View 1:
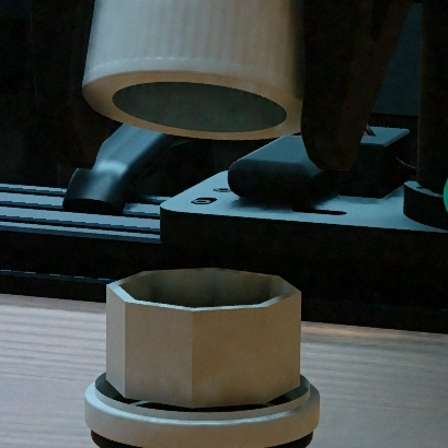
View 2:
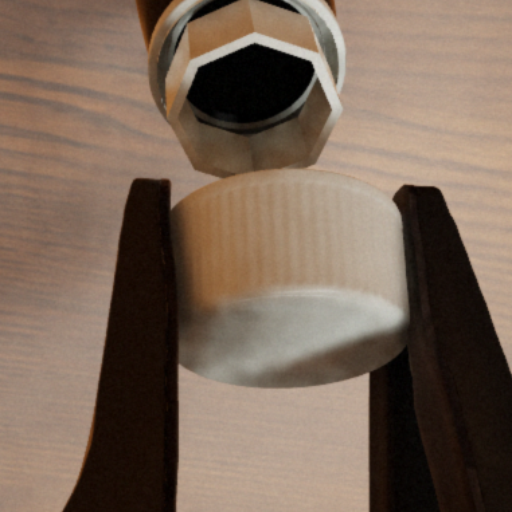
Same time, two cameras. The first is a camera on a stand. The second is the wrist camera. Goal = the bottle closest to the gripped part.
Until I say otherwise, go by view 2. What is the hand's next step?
Swing the gripped part's tail end 6 degrees to the right and 25 degrees toward the viewer, pivoting on its leading end. Shift the gripped part 0.5 mm to the left and 5.0 mm toward the viewer. Then push it straight on.
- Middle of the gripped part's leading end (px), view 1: (199, 107)
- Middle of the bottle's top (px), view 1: (203, 288)
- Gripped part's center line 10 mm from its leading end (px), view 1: (207, 32)
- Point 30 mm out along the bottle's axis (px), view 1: (206, 52)
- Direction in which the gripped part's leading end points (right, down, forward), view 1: [-0.08, 0.97, -0.21]
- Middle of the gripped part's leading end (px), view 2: (280, 232)
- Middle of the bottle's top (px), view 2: (254, 113)
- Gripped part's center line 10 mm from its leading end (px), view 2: (284, 304)
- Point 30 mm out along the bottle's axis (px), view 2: (276, 236)
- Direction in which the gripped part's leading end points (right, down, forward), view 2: [0.00, -0.87, 0.50]
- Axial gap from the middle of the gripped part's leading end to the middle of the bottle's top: 22.2 mm
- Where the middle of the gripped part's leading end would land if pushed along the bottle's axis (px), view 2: (263, 143)
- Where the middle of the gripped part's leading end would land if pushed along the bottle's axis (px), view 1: (197, 279)
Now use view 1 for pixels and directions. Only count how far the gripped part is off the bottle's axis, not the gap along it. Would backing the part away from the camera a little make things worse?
Yes
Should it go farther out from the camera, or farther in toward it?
Farther in toward the camera, 5.0 mm.
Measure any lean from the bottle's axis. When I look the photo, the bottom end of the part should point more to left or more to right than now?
right
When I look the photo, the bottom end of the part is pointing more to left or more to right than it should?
left
